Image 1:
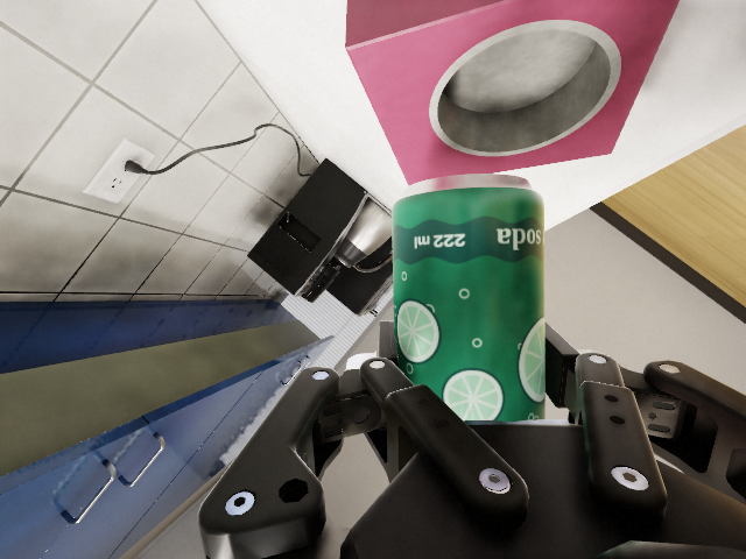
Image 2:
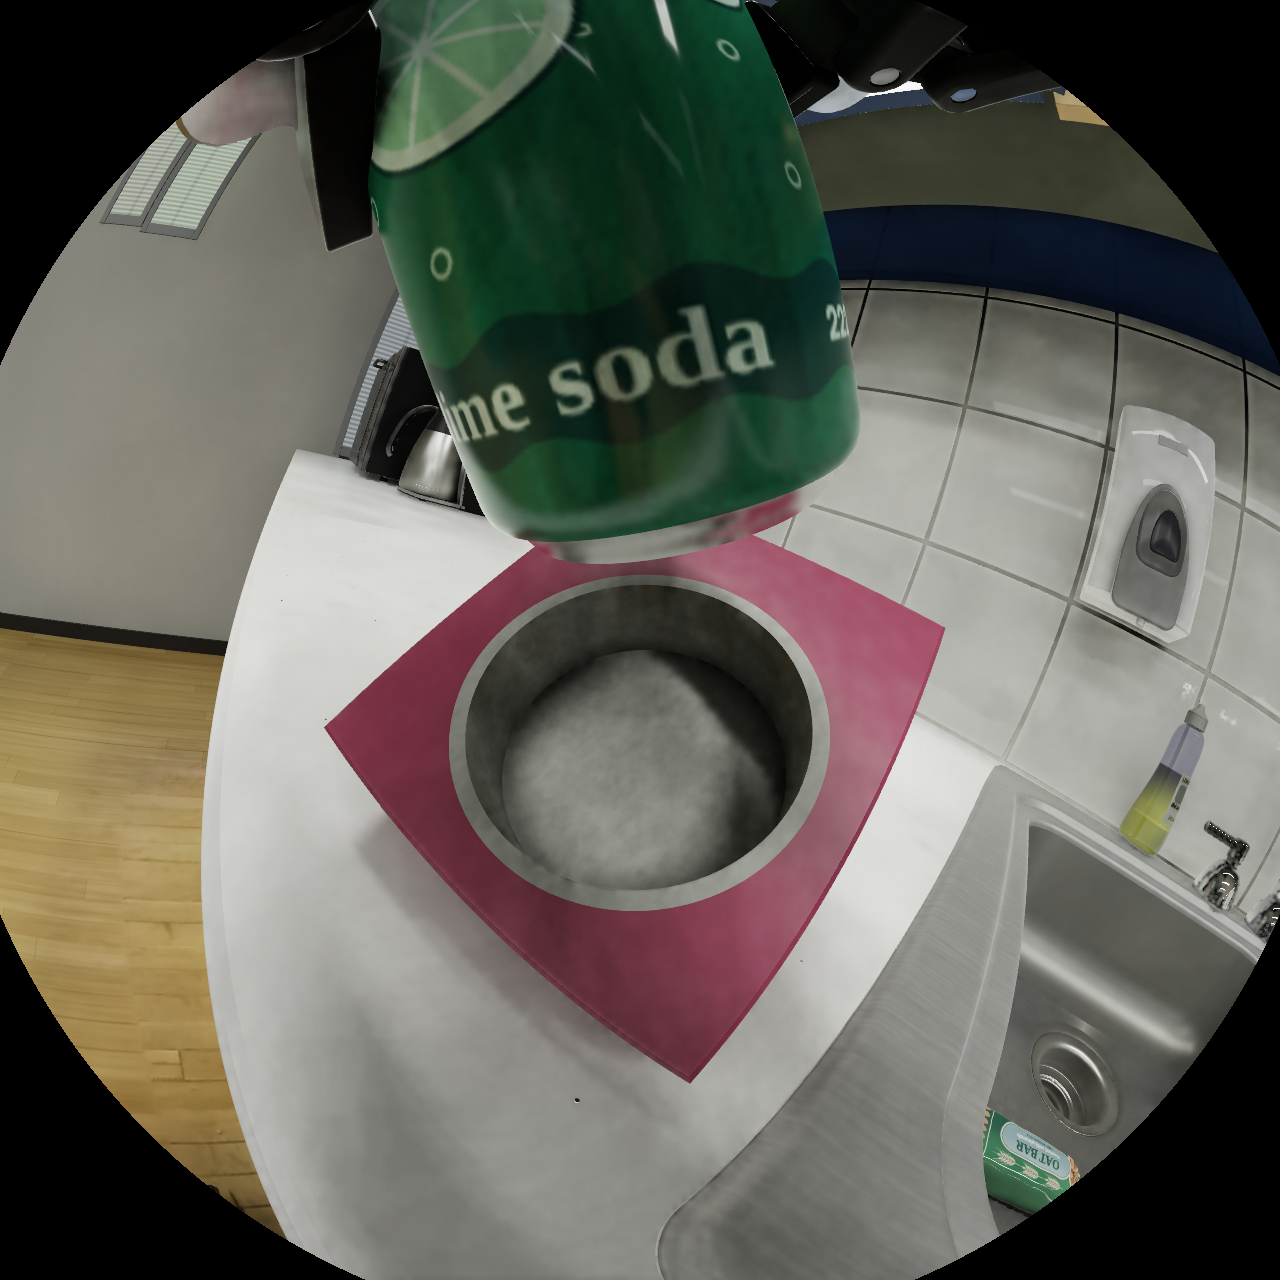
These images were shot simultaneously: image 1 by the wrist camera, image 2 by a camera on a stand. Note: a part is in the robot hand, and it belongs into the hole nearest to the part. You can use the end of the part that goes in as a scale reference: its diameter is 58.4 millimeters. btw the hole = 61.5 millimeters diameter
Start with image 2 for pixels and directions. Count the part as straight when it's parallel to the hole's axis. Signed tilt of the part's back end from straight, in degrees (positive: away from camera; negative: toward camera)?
+15°

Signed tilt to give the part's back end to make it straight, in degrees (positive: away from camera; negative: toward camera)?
-15°

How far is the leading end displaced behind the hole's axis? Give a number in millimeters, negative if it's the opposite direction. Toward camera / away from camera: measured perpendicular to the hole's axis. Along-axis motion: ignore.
22.2

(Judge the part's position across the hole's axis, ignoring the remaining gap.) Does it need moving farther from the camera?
No.

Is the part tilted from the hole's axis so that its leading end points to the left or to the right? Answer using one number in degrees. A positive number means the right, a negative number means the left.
11

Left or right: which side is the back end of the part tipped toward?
Left
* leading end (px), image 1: (464, 187)
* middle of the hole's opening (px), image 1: (517, 103)
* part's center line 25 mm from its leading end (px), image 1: (464, 250)
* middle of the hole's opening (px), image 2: (635, 710)
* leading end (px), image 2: (677, 490)
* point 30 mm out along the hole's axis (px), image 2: (619, 585)
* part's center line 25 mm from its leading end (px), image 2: (637, 337)
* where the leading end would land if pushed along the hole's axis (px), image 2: (678, 612)
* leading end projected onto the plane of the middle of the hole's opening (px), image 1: (459, 127)

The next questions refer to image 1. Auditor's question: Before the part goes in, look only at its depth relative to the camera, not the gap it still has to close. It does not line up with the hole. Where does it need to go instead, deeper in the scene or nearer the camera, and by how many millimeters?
Nearer the camera, 6.6 mm

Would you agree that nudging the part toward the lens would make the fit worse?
No
